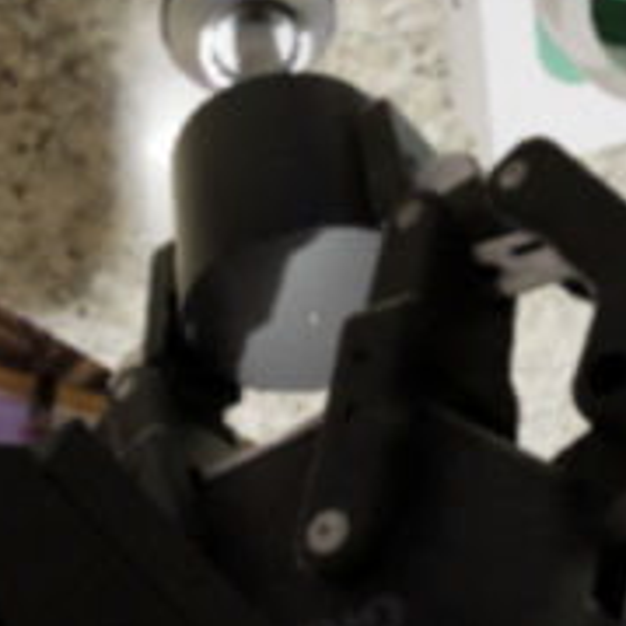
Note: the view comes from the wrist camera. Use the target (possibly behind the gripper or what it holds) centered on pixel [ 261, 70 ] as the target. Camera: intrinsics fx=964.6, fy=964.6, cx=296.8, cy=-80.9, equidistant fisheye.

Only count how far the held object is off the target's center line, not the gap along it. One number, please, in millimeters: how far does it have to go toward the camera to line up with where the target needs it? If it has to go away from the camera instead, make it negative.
+6.8 mm
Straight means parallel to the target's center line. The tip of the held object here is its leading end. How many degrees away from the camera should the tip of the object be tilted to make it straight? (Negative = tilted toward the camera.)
8°
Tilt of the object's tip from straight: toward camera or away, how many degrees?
Toward, 8°
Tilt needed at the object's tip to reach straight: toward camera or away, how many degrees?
Away, 8°
